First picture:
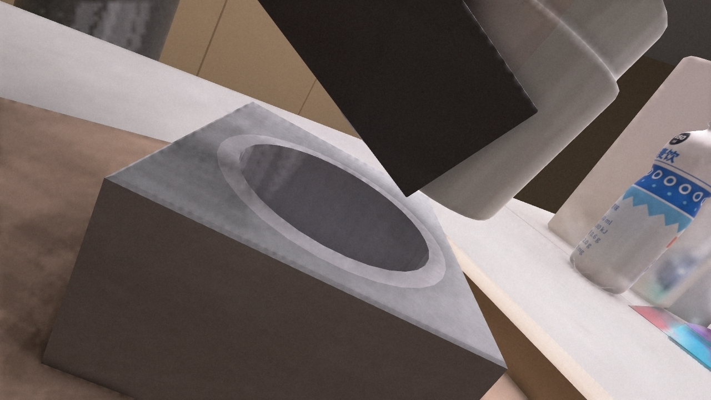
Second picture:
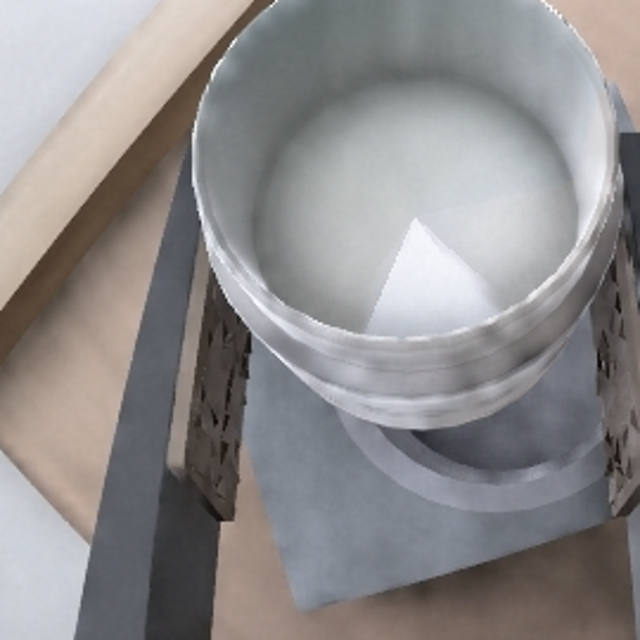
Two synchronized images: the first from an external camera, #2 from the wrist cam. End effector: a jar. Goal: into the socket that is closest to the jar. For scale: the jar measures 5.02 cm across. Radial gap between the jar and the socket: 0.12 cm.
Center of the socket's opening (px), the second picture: (495, 334)
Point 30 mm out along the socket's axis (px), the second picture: (486, 319)
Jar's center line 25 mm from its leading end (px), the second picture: (414, 216)
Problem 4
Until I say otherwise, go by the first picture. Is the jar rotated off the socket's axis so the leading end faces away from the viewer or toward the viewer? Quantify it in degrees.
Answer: 6 degrees away
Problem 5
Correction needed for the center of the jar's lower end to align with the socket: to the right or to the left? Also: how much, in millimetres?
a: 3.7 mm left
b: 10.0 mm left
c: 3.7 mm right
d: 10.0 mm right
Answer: b
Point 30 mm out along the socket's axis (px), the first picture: (402, 93)
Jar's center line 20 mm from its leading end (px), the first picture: (467, 88)
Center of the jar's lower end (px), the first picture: (414, 152)
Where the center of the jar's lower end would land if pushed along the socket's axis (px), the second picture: (435, 286)
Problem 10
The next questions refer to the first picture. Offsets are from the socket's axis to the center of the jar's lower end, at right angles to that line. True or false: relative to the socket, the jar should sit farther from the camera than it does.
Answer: False
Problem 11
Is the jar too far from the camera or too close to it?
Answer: Too far from the camera, by 9.5 mm.
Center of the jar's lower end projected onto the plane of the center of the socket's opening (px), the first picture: (378, 209)
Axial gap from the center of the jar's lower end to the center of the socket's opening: 18.6 mm
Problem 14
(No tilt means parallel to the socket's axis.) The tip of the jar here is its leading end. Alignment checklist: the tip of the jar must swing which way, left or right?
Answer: right
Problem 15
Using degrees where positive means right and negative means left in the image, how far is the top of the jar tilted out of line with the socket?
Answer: 7°
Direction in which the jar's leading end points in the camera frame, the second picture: [0.05, 0.40, 0.92]
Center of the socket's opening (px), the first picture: (339, 200)
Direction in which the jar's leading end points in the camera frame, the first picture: [-0.57, 0.71, 0.41]
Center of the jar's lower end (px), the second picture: (422, 270)
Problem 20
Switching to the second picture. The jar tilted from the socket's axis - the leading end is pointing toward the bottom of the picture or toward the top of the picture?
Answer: Down
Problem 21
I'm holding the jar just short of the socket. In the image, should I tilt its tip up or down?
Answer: Up
